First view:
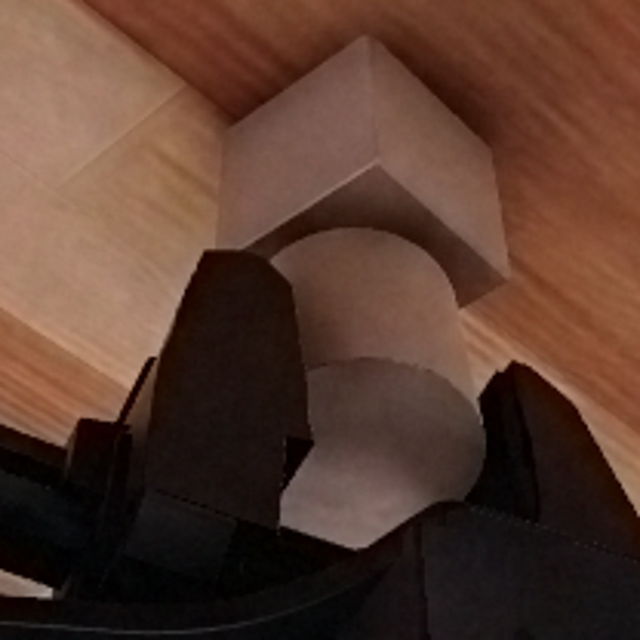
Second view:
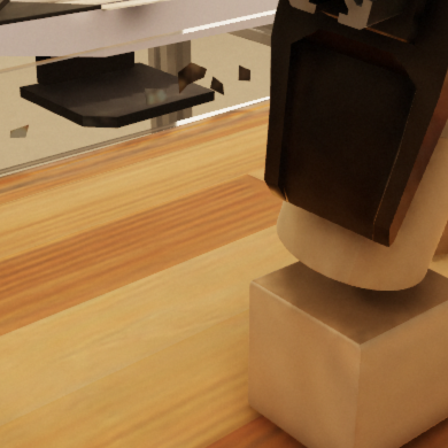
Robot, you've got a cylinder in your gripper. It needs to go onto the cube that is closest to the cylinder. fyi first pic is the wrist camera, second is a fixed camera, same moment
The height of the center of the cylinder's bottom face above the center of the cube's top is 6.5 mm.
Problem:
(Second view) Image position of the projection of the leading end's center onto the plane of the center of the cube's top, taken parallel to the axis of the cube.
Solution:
[349, 277]
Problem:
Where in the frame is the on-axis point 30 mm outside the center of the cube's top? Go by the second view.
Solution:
[370, 130]
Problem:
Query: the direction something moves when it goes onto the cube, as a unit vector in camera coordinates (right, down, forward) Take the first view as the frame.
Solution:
[0.05, -0.60, 0.80]
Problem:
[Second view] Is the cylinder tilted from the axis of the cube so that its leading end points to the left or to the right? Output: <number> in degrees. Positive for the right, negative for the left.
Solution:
-14
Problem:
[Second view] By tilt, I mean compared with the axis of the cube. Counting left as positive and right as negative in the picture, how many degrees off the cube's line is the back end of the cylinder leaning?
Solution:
-14°
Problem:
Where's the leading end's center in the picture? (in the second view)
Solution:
[351, 246]
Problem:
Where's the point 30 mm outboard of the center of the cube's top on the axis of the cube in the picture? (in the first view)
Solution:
[370, 450]
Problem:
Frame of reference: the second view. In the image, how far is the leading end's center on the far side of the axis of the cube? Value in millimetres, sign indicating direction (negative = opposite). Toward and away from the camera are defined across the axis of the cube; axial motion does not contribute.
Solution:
+1.8
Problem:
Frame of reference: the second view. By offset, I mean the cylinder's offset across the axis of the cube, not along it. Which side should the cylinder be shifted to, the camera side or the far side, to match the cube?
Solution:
The camera side, 1.8 mm.
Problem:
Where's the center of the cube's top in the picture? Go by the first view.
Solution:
[363, 275]
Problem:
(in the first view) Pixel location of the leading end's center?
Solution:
[349, 319]
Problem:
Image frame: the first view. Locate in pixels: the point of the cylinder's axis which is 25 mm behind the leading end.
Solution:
[360, 433]
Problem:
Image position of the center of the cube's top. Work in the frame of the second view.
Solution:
[360, 283]
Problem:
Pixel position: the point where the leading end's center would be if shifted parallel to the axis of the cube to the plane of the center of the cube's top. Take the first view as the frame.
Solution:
[348, 285]
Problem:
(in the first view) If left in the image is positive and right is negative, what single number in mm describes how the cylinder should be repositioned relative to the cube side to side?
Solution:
-2.1 mm
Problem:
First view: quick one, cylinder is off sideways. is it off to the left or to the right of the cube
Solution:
to the left
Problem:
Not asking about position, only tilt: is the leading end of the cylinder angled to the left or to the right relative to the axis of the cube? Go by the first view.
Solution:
Left
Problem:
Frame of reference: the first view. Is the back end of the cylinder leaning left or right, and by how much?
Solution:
Right, 2°
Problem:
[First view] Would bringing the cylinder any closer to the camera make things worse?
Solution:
No
